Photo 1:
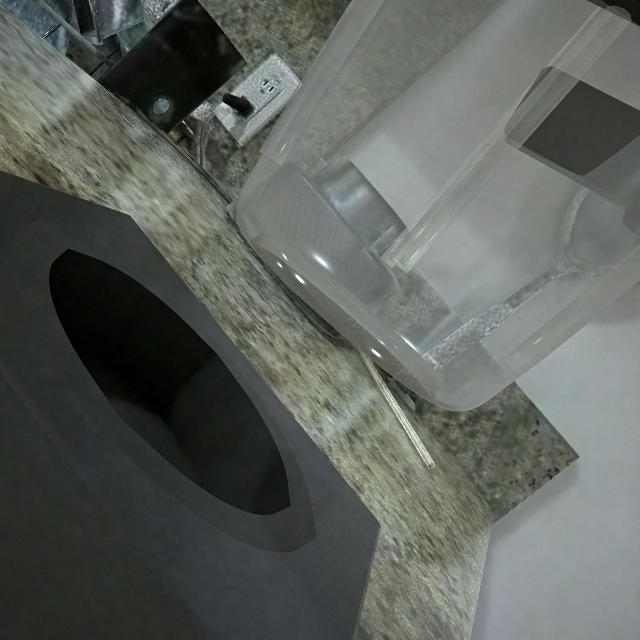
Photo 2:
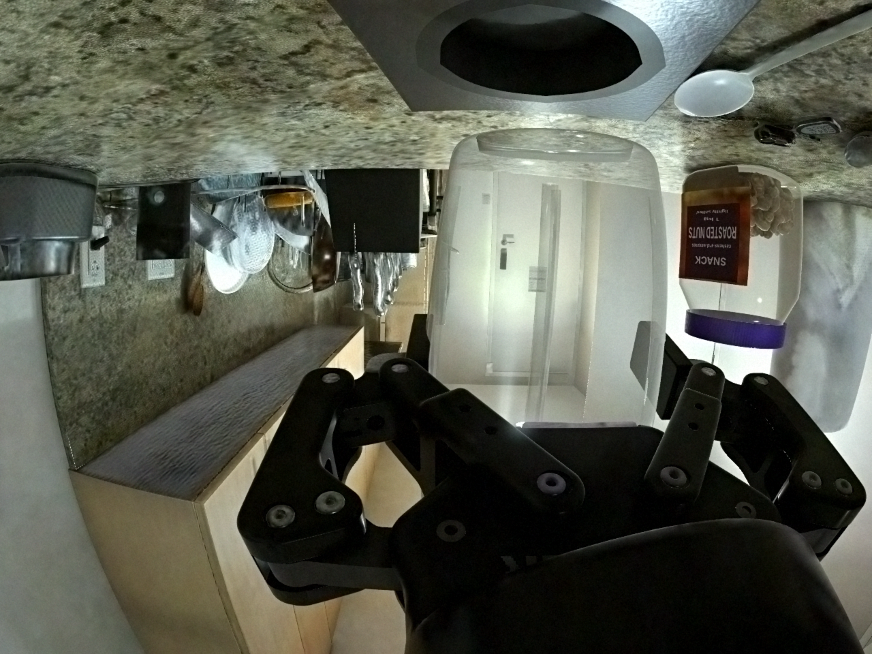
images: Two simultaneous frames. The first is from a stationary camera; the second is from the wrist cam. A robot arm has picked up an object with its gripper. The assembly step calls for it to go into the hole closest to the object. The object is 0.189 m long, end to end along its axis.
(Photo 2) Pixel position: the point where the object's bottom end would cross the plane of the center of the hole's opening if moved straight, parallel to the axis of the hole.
(552, 42)
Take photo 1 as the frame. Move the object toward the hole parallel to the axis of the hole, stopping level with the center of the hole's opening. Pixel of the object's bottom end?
(212, 427)
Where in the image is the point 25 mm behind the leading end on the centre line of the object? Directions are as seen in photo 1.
(418, 231)
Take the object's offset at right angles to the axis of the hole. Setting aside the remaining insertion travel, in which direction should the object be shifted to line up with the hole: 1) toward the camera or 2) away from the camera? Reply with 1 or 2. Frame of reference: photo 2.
2
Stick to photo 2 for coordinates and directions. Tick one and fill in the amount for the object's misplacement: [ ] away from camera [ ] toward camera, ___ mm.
Toward camera, 13.7 mm
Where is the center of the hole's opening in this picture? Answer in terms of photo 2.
(539, 59)
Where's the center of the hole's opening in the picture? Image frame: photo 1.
(180, 377)
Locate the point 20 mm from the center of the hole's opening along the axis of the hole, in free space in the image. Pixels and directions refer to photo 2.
(541, 105)
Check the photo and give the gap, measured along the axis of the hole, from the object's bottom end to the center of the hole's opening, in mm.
37.9
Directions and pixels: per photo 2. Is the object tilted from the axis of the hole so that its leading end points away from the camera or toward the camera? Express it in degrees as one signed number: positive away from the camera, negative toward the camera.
-8
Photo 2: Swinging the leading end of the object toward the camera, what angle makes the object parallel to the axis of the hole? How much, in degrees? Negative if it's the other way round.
-8
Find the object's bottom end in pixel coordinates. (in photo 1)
(341, 319)
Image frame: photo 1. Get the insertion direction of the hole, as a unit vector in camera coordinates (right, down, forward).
[-0.76, 0.64, 0.12]
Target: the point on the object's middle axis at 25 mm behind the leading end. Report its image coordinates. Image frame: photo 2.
(553, 214)
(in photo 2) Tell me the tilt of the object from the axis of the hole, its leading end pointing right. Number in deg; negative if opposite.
1
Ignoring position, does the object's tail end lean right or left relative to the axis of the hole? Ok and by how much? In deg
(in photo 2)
1 deg left
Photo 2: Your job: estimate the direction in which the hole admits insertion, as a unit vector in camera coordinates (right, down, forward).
[0.03, -0.99, -0.16]
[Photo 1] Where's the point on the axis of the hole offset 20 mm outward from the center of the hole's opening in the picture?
(244, 322)
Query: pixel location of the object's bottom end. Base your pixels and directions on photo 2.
(554, 140)
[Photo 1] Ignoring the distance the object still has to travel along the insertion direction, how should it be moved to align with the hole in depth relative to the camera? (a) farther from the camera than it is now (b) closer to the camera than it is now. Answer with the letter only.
a
